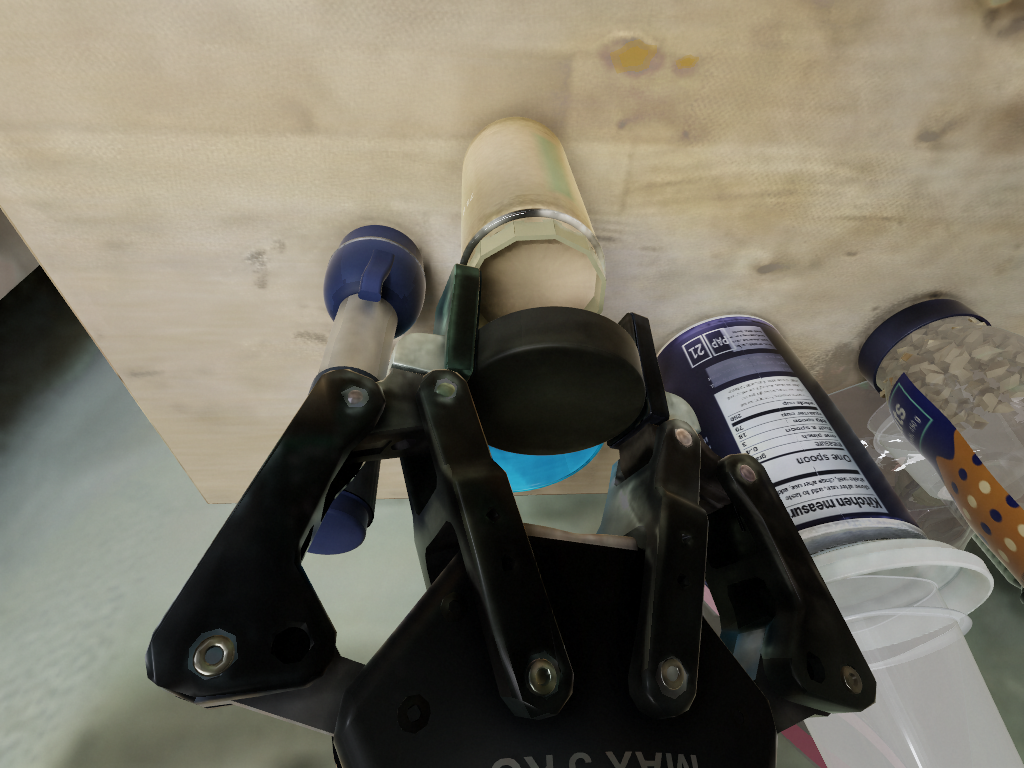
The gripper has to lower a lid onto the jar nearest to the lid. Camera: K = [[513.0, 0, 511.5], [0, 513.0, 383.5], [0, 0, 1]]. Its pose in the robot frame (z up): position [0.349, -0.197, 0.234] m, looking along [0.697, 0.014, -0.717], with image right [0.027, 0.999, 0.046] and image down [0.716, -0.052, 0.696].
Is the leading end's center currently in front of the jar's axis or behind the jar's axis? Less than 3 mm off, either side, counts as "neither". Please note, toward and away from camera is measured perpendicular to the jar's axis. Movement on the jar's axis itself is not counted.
Behind
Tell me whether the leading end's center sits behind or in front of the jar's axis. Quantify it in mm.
Behind, 5.1 mm
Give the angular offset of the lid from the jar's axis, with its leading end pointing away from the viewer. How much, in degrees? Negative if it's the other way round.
-8
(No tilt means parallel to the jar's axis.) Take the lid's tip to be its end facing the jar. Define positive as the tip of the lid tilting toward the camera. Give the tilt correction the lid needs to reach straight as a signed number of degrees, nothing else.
-8
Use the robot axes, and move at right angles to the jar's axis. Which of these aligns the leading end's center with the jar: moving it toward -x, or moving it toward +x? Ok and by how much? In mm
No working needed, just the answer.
-x, 5.0 mm
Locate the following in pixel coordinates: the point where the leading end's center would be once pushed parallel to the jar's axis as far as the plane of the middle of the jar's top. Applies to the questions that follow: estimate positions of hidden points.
(538, 312)
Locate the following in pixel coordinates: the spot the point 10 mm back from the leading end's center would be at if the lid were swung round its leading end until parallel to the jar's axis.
(550, 396)
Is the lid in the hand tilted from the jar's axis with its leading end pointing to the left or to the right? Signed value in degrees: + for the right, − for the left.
3
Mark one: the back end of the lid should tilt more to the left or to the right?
right
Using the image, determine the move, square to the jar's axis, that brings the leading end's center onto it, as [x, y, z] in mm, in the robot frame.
[-5.0, -1.2, 0.0]
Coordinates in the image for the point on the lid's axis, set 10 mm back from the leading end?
(548, 399)
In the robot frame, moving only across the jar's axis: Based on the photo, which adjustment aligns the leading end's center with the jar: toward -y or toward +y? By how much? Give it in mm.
-y, 1.2 mm
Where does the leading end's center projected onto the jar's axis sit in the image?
(542, 357)
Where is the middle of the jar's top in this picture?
(535, 299)
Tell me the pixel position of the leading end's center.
(546, 370)
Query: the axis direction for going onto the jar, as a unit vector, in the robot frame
[0.00, 0.00, -1.00]
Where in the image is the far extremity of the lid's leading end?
(554, 420)
